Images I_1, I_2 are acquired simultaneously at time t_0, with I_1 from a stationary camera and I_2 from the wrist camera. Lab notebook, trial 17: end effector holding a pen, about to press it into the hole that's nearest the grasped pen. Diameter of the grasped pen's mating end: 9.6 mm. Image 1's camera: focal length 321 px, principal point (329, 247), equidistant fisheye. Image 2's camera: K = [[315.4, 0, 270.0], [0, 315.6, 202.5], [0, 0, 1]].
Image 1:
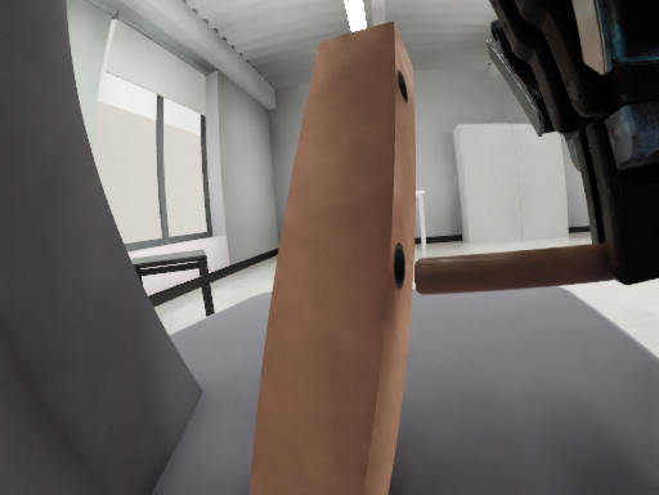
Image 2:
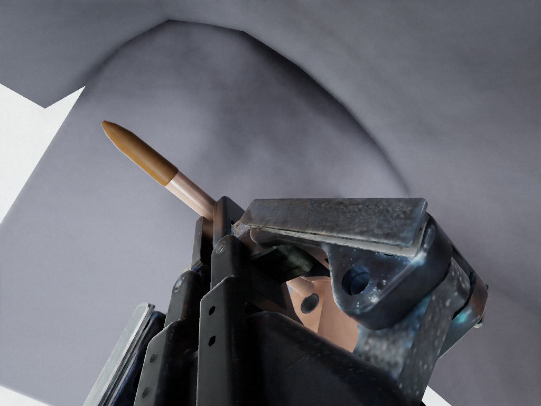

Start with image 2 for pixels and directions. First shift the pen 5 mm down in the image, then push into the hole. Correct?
No. Tilt the pen's rear end 4 degrees up in the image, pivoting on its leading end. Then make that move, and slide it straight in.
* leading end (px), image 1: (416, 276)
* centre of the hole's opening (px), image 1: (399, 266)
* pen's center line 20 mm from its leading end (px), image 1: (494, 271)
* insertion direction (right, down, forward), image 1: [-0.88, 0.03, 0.47]
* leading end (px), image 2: (309, 290)
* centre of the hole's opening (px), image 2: (309, 303)
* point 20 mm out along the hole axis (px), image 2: (286, 281)
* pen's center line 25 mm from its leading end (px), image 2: (278, 264)
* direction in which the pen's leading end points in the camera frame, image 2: [0.69, 0.63, 0.36]
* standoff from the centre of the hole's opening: 6 mm
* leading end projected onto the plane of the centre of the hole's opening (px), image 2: (315, 296)
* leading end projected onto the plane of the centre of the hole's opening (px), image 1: (395, 276)
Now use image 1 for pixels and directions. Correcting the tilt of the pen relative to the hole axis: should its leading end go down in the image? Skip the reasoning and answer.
no
